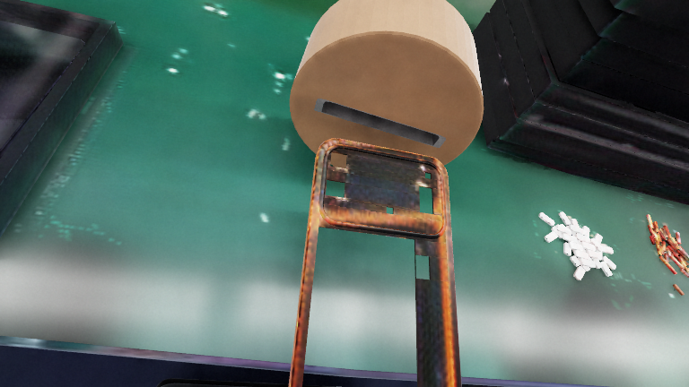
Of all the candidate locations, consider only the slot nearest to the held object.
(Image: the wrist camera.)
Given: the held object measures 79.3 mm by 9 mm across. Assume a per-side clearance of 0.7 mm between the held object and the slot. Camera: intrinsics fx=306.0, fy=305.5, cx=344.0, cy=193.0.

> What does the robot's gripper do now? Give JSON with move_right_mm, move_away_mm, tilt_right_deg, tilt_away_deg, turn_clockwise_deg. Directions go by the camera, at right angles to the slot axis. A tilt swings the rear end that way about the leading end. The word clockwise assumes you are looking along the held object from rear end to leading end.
{"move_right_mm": -3.4, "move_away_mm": 7.3, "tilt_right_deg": -4, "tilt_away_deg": -11, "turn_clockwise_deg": -1}
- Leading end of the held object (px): (384, 150)
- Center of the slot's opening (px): (381, 124)
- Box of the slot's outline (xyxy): [321, 100, 440, 145]
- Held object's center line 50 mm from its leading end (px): (382, 232)
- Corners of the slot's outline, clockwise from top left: (324, 100), (440, 136), (433, 145), (321, 111)
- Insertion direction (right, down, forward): [0.15, -0.83, 0.54]
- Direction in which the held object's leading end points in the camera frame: [0.07, -0.92, 0.37]
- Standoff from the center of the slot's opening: 28.9 mm
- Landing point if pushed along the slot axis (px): (387, 116)
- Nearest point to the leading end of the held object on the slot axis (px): (377, 157)
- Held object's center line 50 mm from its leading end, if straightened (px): (376, 224)
